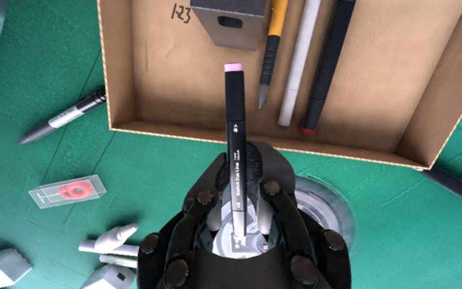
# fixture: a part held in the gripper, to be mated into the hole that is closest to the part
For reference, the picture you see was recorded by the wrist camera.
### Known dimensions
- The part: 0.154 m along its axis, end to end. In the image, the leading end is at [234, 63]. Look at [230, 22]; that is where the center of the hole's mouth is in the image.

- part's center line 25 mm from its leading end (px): [235, 102]
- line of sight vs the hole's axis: 72°
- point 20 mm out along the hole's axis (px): [225, 58]
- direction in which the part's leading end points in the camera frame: [-0.05, -0.94, -0.34]
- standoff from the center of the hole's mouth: 22.2 mm
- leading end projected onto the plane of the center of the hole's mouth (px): [239, 24]
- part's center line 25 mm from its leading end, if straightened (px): [228, 101]
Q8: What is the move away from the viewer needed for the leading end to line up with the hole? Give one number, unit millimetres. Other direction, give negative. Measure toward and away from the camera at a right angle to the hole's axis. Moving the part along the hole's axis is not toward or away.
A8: 0.2
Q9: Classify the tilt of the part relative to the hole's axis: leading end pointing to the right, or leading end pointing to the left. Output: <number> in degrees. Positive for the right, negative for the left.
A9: -11
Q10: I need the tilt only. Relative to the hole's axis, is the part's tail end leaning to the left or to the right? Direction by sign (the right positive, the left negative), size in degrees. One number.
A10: 11
